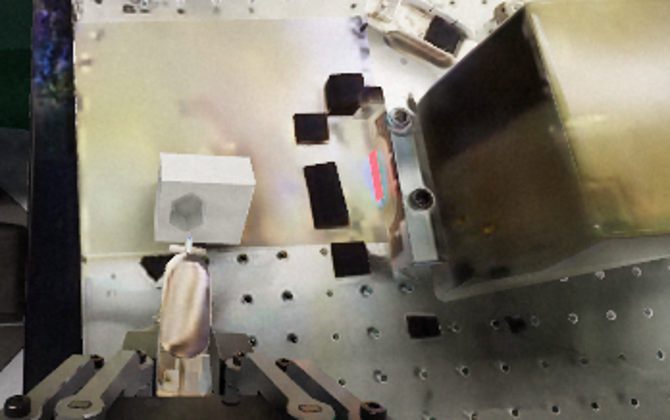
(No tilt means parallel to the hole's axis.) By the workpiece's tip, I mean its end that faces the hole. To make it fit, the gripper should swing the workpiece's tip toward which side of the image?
Left
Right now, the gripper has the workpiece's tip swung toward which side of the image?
Right
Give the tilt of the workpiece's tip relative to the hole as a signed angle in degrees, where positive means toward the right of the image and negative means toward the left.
+6°
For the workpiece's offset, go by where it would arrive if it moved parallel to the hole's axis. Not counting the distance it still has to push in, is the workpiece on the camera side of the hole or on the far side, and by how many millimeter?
On the far side, 4 mm.
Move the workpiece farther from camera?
No
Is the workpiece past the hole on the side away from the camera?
Yes
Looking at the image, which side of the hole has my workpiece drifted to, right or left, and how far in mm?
Left, 2 mm
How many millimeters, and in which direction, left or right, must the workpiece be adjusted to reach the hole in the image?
2 mm, right
